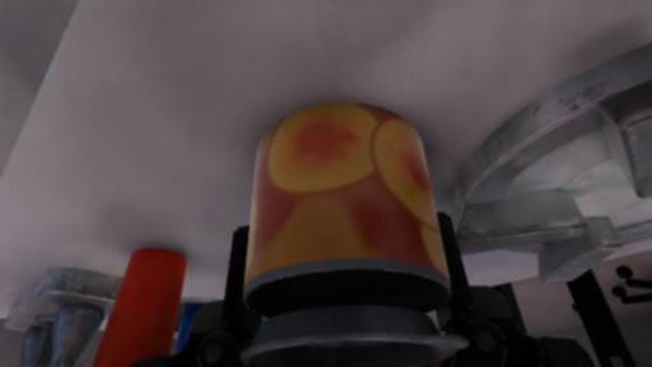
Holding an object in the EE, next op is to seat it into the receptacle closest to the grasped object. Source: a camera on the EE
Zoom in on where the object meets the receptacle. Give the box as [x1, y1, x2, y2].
[230, 7, 590, 367]
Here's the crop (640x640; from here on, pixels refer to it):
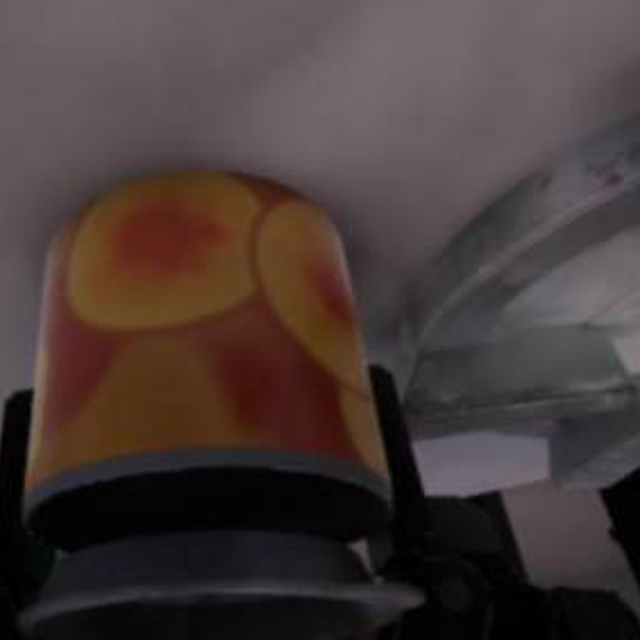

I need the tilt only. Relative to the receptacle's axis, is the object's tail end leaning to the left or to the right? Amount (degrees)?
1 degree right

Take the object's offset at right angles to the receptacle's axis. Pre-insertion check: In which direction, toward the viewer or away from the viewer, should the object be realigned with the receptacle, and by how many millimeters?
Toward the viewer, 12.0 mm

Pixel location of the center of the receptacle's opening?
(206, 528)

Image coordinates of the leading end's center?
(205, 571)

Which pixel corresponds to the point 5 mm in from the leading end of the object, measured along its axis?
(206, 601)

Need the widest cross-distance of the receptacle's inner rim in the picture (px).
360

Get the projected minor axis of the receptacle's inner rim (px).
98

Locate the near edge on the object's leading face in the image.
(202, 529)

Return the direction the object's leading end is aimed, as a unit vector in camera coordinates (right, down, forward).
[-0.03, -0.82, 0.57]

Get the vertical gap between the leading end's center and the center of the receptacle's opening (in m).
0.0046

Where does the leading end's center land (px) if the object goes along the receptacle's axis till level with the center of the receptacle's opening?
(203, 545)
